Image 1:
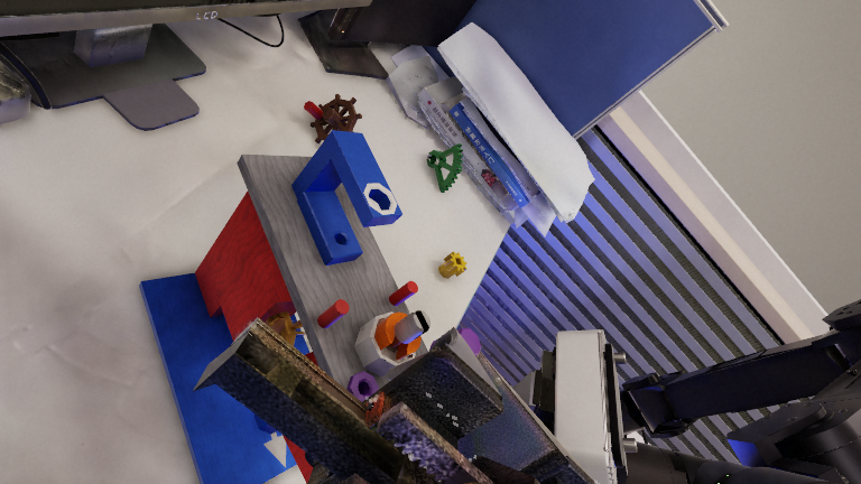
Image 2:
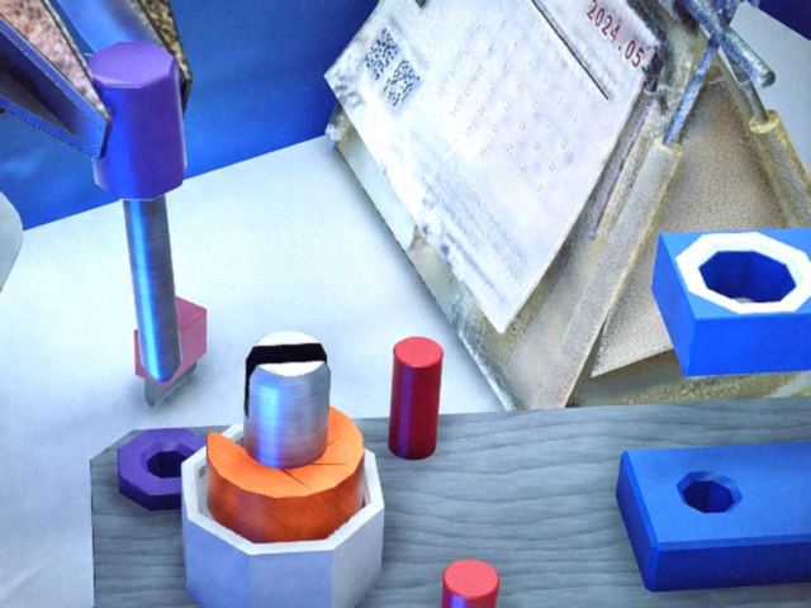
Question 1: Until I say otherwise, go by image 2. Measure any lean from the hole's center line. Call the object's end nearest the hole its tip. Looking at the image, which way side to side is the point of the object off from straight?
Right

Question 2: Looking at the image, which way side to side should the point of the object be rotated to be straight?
Left

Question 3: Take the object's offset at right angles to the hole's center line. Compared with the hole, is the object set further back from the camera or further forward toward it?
Further forward

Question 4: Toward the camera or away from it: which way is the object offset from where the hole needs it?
Toward
